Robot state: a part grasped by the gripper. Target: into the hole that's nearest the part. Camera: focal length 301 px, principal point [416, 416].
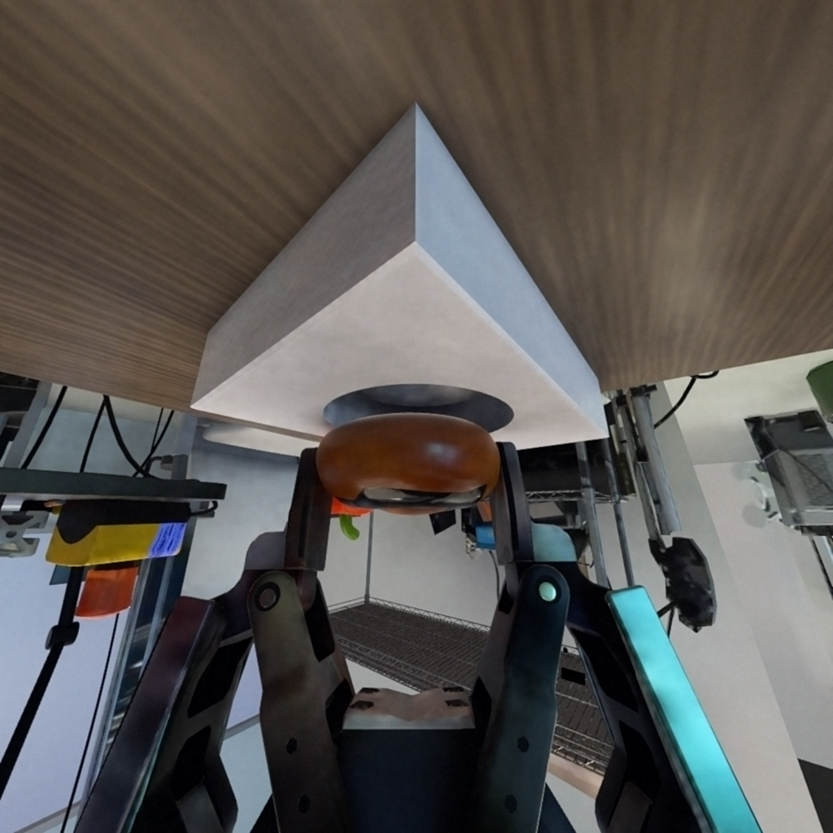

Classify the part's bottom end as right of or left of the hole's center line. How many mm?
3.7 mm left
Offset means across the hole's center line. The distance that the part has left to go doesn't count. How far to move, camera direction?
5.5 mm toward the camera.
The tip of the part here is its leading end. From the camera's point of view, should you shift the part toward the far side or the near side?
The near side
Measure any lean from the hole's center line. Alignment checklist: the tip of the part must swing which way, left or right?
right
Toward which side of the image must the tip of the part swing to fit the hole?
Right
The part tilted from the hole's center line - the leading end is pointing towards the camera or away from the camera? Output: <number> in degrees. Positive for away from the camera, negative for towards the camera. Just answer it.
-1.3
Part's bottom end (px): [407, 431]
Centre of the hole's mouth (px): [418, 421]
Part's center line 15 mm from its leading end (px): [408, 472]
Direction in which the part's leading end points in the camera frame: [-0.03, -0.96, 0.29]
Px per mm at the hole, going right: 2.8
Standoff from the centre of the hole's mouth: 2.2 mm
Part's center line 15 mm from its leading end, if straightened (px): [407, 472]
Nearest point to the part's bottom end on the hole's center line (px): [418, 427]
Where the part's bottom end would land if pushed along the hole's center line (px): [408, 426]
